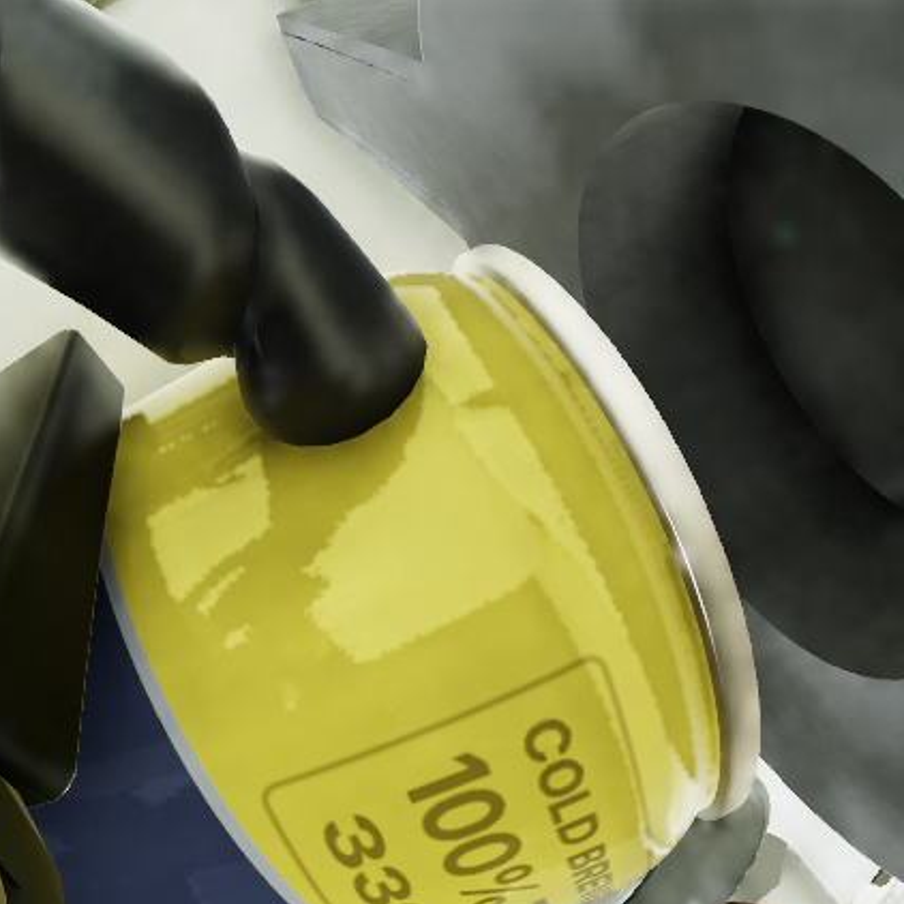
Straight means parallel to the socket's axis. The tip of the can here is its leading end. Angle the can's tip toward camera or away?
away
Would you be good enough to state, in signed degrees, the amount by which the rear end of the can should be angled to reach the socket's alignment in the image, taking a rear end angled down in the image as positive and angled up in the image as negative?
+6°
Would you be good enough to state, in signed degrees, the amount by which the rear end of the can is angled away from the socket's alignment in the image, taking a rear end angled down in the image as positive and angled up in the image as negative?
-6°
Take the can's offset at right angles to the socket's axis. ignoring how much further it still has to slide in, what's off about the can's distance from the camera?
it's too far
